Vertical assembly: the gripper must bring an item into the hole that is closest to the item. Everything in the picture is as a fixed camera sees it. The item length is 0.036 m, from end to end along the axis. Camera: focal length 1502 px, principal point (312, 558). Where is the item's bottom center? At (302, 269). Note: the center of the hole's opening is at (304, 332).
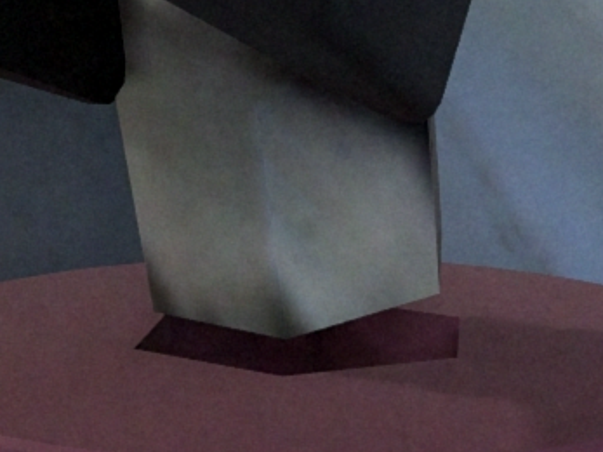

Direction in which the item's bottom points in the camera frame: [0.11, 0.83, 0.55]
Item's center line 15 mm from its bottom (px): (283, 111)

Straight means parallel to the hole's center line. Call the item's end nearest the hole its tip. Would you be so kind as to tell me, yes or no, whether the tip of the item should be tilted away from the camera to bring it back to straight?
No

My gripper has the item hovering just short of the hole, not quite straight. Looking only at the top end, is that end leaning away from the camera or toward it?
Toward the camera.

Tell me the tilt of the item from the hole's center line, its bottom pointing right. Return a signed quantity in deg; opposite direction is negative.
7

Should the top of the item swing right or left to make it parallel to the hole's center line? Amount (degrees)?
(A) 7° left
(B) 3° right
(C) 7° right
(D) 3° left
C
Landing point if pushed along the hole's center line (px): (302, 332)
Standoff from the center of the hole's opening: 6 mm
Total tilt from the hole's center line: 14°
